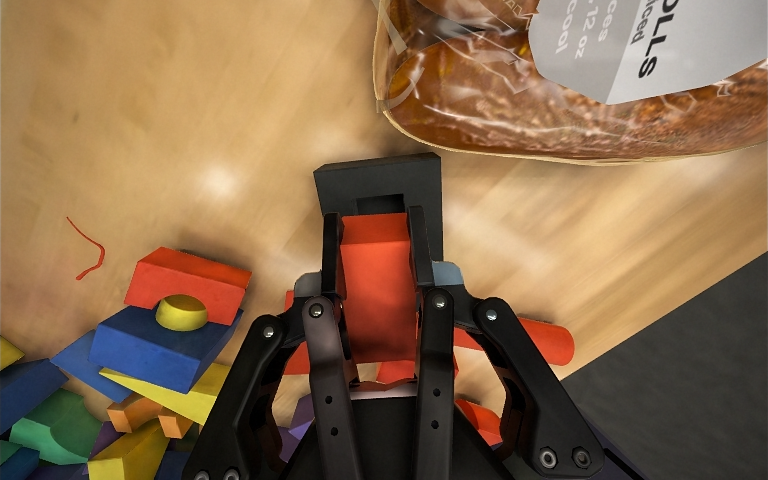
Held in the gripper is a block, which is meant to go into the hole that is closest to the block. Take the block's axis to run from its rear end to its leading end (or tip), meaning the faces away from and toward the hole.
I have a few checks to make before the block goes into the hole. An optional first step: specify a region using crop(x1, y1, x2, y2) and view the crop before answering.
crop(260, 140, 450, 330)
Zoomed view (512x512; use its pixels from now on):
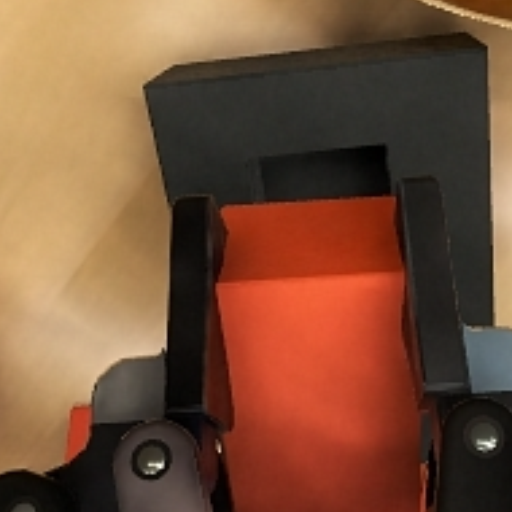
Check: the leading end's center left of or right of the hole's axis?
left
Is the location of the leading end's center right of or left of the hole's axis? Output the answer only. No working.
left
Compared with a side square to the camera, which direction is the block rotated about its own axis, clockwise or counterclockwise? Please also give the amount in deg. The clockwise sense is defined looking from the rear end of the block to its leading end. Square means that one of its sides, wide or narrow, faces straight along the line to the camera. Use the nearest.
counterclockwise, 1 deg
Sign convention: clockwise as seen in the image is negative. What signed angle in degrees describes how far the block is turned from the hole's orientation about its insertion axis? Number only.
-4
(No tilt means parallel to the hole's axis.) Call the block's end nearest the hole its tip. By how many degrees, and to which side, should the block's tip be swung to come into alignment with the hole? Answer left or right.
4 degrees, right
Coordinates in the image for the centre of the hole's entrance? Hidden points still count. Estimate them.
(331, 281)
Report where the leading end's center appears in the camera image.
(318, 350)
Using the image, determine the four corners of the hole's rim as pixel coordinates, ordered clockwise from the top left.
(245, 158), (386, 143), (407, 388), (285, 399)
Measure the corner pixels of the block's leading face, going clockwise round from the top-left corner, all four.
(221, 204), (394, 194), (398, 470), (255, 480)
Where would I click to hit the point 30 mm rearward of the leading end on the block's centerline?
(322, 432)
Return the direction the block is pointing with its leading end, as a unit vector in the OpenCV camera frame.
[-0.05, -0.43, 0.90]
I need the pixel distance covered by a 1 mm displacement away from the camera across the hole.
3.2
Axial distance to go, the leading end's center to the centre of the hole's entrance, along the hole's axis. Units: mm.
39.1 mm
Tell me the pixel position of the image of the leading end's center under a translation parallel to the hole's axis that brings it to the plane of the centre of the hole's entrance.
(323, 281)
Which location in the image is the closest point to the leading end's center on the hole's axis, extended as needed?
(328, 351)
